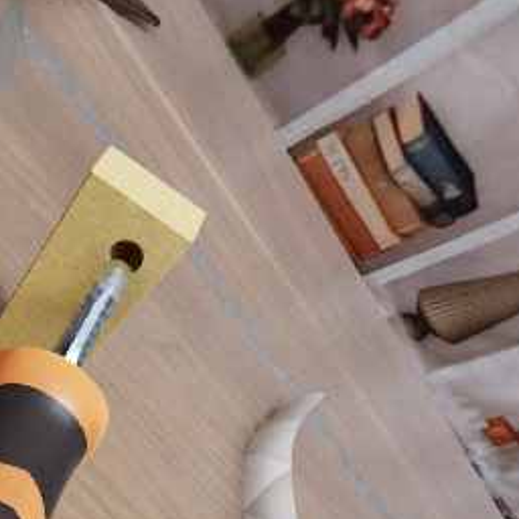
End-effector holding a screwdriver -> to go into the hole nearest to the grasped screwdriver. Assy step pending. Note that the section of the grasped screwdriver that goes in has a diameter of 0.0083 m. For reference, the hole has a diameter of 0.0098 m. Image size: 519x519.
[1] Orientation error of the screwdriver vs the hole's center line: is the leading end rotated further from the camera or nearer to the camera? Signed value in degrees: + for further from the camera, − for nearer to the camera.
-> -9
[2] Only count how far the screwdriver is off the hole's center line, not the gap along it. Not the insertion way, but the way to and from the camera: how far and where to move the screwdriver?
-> 2 mm closer to the camera
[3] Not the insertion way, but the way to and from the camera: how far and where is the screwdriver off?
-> 2 mm too far from the camera
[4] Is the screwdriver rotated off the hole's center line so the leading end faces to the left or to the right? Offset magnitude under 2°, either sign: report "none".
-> none
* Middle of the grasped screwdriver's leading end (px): (116, 272)
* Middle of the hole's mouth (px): (125, 257)
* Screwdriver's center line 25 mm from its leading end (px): (82, 331)
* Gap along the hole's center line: 0.005 m
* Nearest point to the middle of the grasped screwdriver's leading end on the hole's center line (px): (120, 266)
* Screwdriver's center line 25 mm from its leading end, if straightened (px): (88, 320)
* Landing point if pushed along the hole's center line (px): (121, 263)
